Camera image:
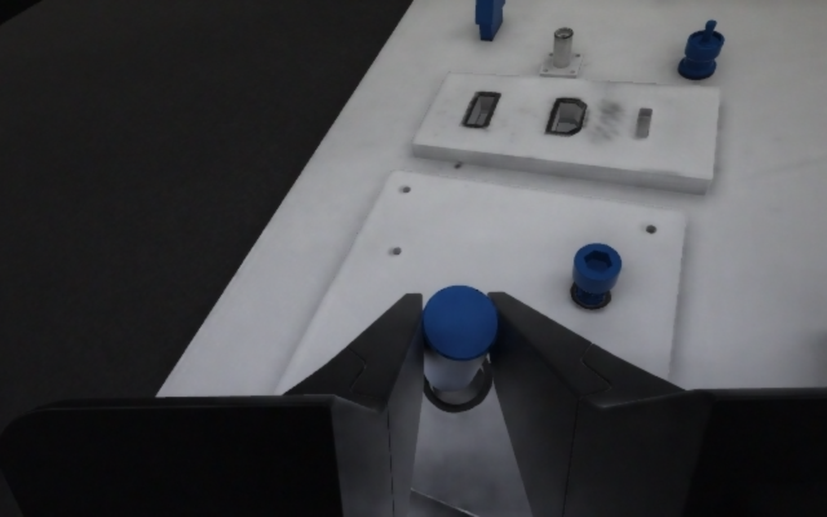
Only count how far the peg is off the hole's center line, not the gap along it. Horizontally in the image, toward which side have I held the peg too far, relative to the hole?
The left.
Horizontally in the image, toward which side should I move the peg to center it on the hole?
The right.
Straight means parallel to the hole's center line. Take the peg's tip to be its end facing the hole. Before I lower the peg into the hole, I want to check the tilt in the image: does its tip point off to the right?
No
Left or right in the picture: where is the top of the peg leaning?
Right
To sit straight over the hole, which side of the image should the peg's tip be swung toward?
Right
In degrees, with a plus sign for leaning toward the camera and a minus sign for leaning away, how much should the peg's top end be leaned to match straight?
-14°
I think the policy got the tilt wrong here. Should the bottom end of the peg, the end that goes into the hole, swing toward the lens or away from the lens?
toward
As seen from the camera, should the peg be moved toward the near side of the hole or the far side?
near
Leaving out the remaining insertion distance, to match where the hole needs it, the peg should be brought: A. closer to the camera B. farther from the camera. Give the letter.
A
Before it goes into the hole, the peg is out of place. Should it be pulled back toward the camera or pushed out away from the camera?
Pulled back
